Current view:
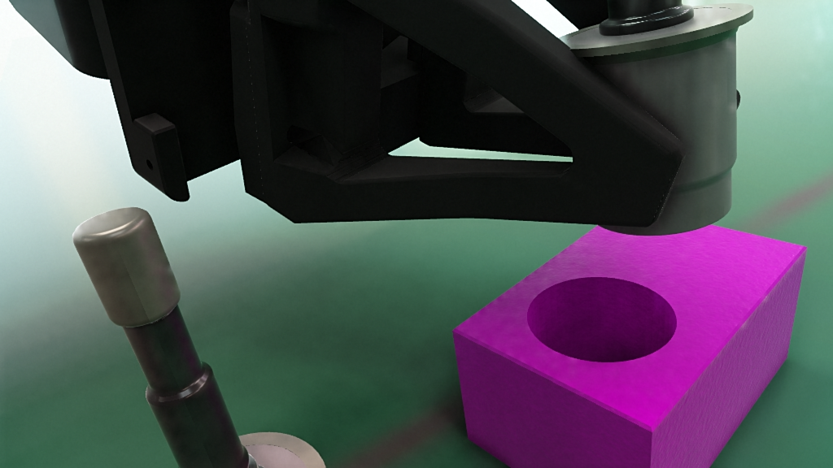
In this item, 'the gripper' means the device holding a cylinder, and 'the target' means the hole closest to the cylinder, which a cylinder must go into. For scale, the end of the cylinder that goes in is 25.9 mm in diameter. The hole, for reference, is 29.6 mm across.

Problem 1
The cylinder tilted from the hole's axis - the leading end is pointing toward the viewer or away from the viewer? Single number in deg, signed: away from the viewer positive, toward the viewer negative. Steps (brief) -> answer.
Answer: Leading end at (657, 207)
30 mm back along its center line: (646, 41)
If it were straight, that would be at (665, 40)
The difference has a component of 1.4 px away from the viewer
At about 1.25 px/mm, that's 1.4 / 1.25 = 1.1 mm
Its top leans asin(1.1 / 30) = 2° that way, so its leading end points toward the viewer
So: -2
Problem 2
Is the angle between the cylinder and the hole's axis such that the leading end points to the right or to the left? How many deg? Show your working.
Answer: Leading end at (657, 207)
30 mm back along its center line: (646, 41)
If it were straight, that would be at (665, 40)
The difference has a component of 18.6 px to the left
At about 6.63 px/mm, that's 18.6 / 6.63 = 2.8 mm
Its top leans asin(2.8 / 30) = 5° that way, so its leading end points to the right
So: Right, 5°
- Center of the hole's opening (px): (599, 315)
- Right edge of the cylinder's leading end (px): (731, 201)
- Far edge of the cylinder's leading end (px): (655, 182)
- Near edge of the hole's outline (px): (595, 361)
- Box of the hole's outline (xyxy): [527, 276, 676, 362]
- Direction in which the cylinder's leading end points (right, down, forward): [0.22, 0.90, 0.39]
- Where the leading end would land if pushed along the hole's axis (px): (651, 315)
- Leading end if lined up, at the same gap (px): (598, 209)
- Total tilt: 6°
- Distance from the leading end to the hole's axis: 10.3 mm
